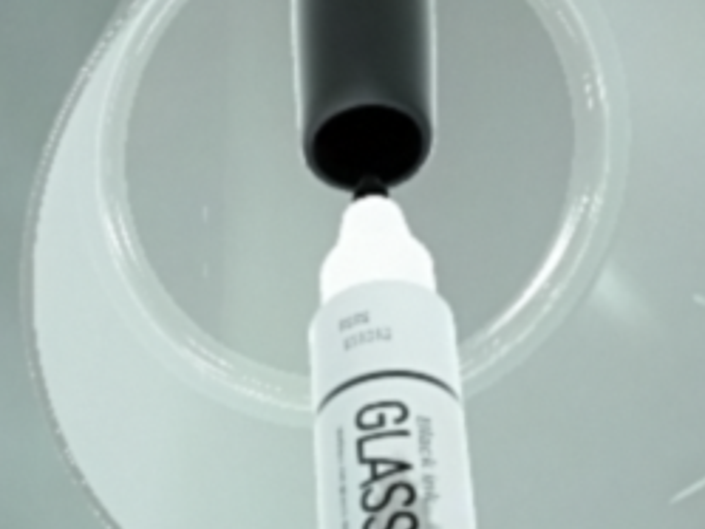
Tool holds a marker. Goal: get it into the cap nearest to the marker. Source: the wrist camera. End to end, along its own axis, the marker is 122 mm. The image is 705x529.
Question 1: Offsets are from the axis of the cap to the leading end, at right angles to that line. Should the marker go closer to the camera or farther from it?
Farther
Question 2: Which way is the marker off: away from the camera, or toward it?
toward
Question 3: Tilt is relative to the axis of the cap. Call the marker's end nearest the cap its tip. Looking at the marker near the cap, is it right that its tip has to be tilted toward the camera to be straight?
Yes
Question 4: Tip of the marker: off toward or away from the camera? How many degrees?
Away, 2°
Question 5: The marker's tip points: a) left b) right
a
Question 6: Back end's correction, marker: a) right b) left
b
